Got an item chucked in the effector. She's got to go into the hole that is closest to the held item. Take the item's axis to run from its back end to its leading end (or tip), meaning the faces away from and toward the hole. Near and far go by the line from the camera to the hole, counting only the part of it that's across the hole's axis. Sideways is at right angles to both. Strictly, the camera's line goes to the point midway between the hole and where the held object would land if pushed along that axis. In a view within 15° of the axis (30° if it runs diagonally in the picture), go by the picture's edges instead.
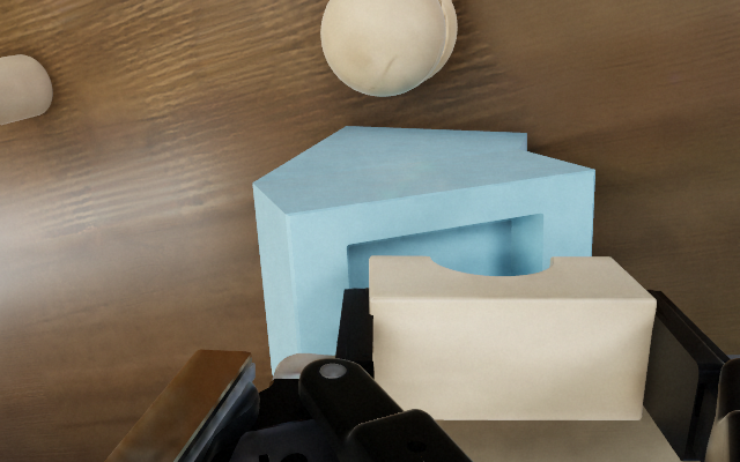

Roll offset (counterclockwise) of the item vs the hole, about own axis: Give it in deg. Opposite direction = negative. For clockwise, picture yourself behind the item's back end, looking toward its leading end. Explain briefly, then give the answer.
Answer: Across its leading end, its midline runs from (368, 308) to (605, 309)
Matched to the hole, that would run from (369, 315) to (606, 303)
So it's rolled about 3° clockwise
=> -3

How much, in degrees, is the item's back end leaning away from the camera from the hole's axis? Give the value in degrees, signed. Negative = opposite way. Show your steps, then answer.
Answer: Leading end at (487, 309)
20 mm back along its center line: (502, 343)
If it were straight, that would be at (531, 340)
The difference has a component of 18.4 px towards the camera
At about 3.41 px/mm, that's 18.4 / 3.41 = 5.4 mm
Its back end leans asin(5.4 / 20) = 16° that way, so its leading end points away from the camera
=> -16

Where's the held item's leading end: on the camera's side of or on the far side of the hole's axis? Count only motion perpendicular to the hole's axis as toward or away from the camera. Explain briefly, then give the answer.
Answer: Leading end at (487, 309), hole at (451, 278)
Gap along the axis ≈ 23.1 mm
Pushed straight in, it lands at (446, 280)
Its miss has a component of 2.0 px towards the camera
Scale that way ≈ 2.93 px/mm
Offset = 2.0 / 2.93 = 0.7 mm
=> Camera's side
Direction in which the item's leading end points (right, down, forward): [0.00, -0.28, 0.96]
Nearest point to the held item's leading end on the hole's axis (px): (492, 306)
